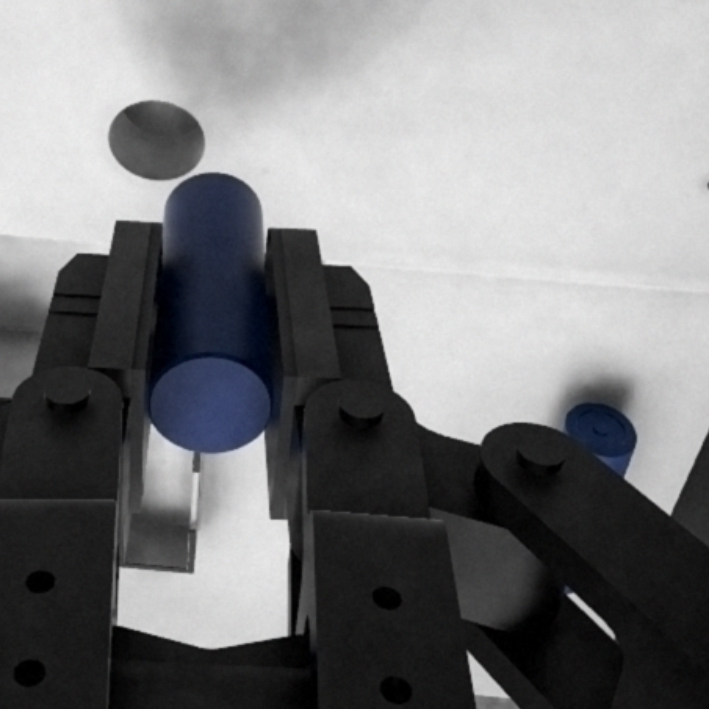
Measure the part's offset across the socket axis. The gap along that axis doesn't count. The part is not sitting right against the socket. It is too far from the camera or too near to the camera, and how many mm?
Too far from the camera, by 1 mm.
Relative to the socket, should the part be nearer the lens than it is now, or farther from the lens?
Nearer
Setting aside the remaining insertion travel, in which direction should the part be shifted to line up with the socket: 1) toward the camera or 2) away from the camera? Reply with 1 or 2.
1
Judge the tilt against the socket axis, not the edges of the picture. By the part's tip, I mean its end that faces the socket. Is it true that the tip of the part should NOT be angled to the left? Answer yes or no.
yes
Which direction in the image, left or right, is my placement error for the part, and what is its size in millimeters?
Right, 11 mm
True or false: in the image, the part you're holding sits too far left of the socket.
False
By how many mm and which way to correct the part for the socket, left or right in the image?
11 mm left
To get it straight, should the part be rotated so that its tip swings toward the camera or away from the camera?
Toward the camera
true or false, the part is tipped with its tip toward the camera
false
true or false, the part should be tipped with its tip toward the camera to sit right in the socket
true
